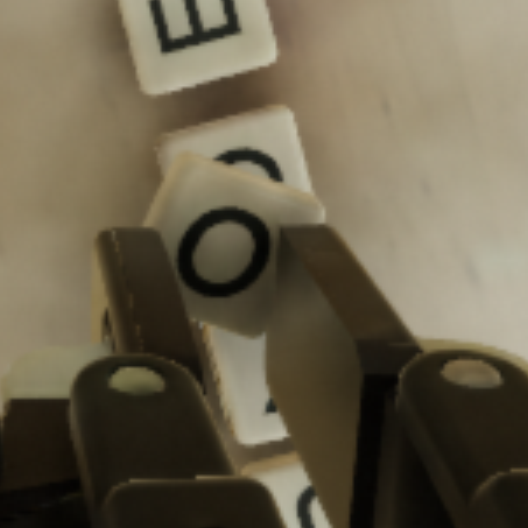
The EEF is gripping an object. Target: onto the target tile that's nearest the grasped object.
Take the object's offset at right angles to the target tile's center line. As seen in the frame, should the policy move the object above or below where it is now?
Above

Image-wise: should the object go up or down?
Up

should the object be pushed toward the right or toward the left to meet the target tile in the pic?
toward the right

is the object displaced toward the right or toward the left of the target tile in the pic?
toward the left

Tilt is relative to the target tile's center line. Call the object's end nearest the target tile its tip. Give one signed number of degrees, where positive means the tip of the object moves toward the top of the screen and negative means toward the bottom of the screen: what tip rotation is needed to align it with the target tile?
-14

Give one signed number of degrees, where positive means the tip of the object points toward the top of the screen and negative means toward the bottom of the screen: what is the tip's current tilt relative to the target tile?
14

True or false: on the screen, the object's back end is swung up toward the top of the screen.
False
